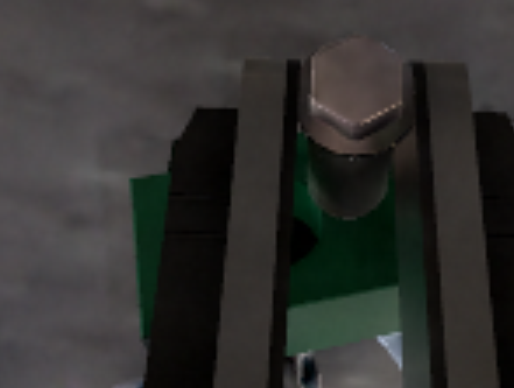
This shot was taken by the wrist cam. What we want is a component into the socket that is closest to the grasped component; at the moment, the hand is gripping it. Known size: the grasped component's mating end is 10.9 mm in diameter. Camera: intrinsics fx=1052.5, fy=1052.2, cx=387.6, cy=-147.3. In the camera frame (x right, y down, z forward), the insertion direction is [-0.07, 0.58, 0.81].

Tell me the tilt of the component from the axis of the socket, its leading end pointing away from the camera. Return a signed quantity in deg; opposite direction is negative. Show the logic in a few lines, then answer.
If it were straight, the component would be seen about 18° from end-on
It's seen about 22° from end-on
Its tail end leans 22 - 18 = 4° further from the camera, so its leading end points nearer to the camera
Final answer: -4

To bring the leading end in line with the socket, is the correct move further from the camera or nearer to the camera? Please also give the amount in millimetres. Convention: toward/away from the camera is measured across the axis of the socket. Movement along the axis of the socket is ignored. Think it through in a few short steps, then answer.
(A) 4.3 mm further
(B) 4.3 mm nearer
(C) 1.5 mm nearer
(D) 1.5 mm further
Leading end at (347,179), socket at (278,221)
Gap along the axis ≈ 13.9 mm
Pushed straight in, it lands at (344,211)
Its miss has a component of 10.4 px further from the camera
Scale that way ≈ 6.99 px/mm
Offset = 10.4 / 6.99 = 1.5 mm
Final answer: C

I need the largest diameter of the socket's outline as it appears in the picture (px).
92

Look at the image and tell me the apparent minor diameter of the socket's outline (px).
86

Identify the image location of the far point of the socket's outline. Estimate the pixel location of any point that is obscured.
(280,177)

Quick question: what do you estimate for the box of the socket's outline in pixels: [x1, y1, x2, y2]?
[233, 177, 323, 267]

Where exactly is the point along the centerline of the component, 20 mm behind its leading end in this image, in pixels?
(354,115)

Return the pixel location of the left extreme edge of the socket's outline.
(233,221)

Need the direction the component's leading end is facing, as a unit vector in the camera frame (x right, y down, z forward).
[-0.07, 0.62, 0.78]
